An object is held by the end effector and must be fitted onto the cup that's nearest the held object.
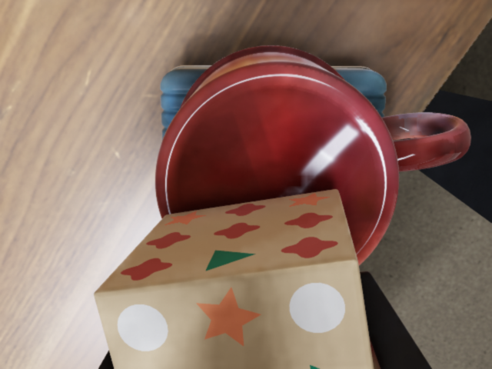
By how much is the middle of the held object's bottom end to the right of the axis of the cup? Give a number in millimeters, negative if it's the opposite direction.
-6.7
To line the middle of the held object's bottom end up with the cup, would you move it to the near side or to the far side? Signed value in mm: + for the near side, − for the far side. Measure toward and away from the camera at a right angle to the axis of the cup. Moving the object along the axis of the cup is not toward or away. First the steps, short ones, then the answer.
Leading end at (264, 282), cup at (276, 188)
Gap along the axis ≈ 7.4 mm
Pushed straight on, it lands at (264, 272)
Its miss has a component of 82.5 px to the far side
Scale that way ≈ 2.78 px/mm
Offset = 82.5 / 2.78 = 29.7 mm
=> 29.7
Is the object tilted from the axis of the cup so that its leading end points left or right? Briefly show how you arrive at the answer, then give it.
Leading end at (264, 282)
30 mm back along its center line: (255, 330)
If it were straight, that would be at (266, 333)
The difference has a component of 10.6 px left
At about 3.69 px/mm, that's 10.6 / 3.69 = 2.9 mm
Its back end leans asin(2.9 / 30) = 6° that way, so its leading end points right
=> Right
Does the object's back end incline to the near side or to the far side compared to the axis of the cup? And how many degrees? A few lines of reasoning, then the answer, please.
Leading end at (264, 282)
30 mm back along its center line: (255, 330)
If it were straight, that would be at (266, 333)
The difference has a component of 3.5 px to the near side
At about 3.26 px/mm, that's 3.5 / 3.26 = 1.1 mm
Its back end leans asin(1.1 / 30) = 2° that way, so its leading end points to the far side
=> 2° to the near side
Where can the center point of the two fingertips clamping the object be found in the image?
(247, 294)
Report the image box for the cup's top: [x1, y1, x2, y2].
[154, 62, 399, 298]
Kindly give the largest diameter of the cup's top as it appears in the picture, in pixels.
245
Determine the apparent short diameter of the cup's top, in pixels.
234
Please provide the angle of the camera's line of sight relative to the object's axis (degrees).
26
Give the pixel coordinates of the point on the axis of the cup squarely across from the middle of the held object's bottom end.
(277, 195)
